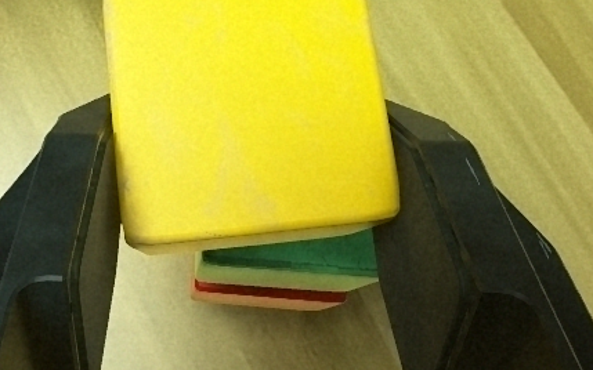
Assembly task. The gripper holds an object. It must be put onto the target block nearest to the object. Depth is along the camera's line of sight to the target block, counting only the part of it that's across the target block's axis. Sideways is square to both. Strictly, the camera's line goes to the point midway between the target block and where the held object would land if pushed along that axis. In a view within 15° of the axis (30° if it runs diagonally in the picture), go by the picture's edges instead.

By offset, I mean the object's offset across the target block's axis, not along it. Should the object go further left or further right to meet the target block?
right

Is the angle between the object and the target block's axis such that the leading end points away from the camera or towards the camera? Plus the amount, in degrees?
Away, 5.9 degrees

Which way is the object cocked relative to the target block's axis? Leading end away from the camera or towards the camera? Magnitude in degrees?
Away, 5.9 degrees

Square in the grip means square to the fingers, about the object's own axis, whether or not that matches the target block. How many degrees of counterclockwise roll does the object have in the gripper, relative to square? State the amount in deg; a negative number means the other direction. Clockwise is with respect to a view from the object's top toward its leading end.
7.5

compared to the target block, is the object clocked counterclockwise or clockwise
counterclockwise

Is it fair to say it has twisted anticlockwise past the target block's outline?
Yes
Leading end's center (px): (234, 145)
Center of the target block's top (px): (298, 176)
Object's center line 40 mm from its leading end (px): (246, 95)
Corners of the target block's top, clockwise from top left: (210, 82), (389, 95), (395, 278), (200, 264)
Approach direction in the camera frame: [-0.01, 0.33, 0.95]
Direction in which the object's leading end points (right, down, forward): [0.04, 0.24, 0.97]
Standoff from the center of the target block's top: 11.9 mm
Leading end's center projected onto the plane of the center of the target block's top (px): (229, 160)
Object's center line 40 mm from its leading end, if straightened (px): (258, 71)
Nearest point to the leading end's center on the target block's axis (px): (309, 162)
